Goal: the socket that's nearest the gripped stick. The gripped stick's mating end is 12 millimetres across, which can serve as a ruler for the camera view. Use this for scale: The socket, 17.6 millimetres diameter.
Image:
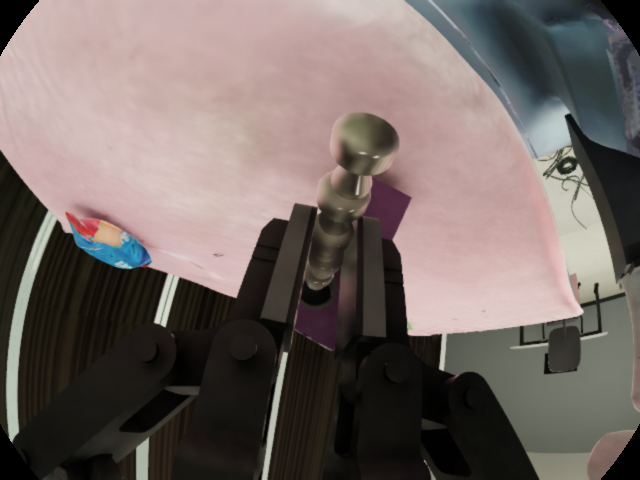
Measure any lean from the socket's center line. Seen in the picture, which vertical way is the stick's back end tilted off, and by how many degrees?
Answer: Up, 2.8°

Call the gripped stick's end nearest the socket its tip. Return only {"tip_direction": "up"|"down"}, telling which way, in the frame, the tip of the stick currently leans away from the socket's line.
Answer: {"tip_direction": "down"}

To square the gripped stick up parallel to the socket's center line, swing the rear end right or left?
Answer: left

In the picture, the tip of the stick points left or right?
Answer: left
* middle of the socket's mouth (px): (315, 287)
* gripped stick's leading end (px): (315, 281)
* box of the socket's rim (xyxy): [296, 270, 333, 305]
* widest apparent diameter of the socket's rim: 37 px
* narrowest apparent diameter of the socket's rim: 35 px
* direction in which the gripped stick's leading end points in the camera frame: [-0.11, 0.44, 0.89]
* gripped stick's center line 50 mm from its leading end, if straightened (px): (321, 233)
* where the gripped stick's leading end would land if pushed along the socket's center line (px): (315, 287)
